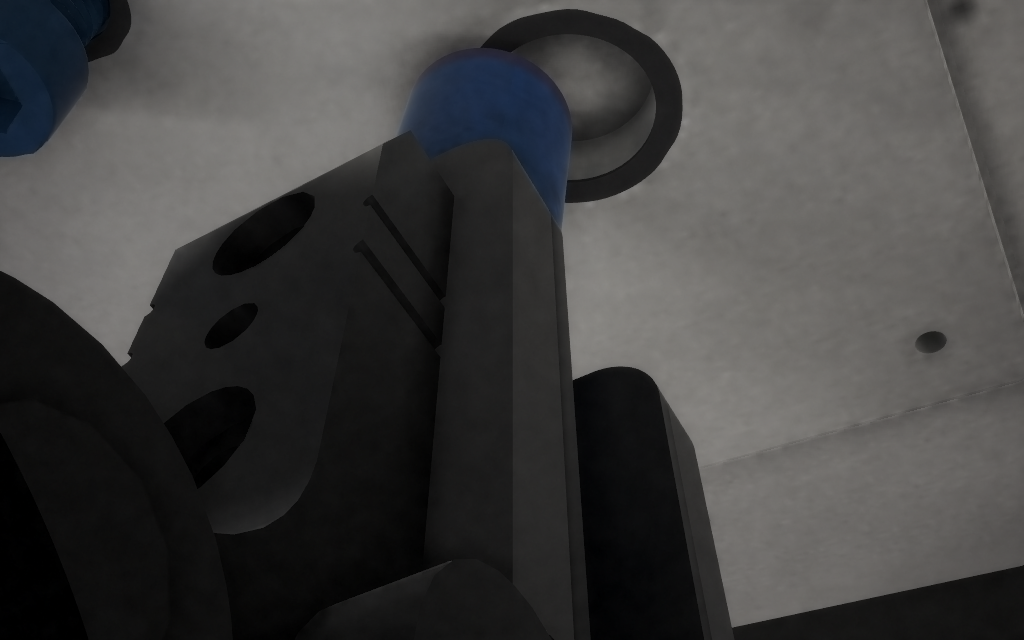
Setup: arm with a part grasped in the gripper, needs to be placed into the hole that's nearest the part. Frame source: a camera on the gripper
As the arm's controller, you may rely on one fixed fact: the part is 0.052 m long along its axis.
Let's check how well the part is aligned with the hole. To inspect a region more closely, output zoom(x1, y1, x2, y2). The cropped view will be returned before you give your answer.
zoom(250, 0, 770, 520)
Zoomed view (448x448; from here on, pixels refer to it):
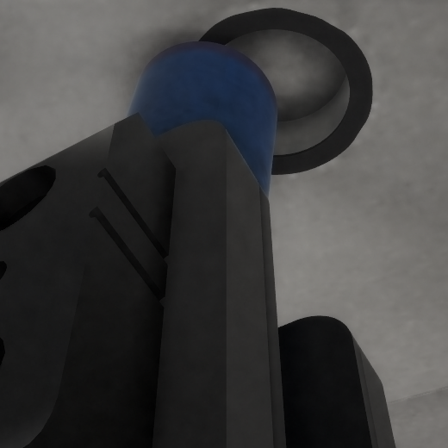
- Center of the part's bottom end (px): (206, 105)
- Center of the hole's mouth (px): (274, 95)
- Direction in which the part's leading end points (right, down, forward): [0.10, -0.66, 0.74]
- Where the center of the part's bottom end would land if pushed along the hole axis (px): (211, 83)
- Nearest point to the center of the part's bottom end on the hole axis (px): (272, 117)
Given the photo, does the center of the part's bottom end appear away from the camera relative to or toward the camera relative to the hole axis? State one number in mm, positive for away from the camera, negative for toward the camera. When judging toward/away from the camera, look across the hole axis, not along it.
-0.4
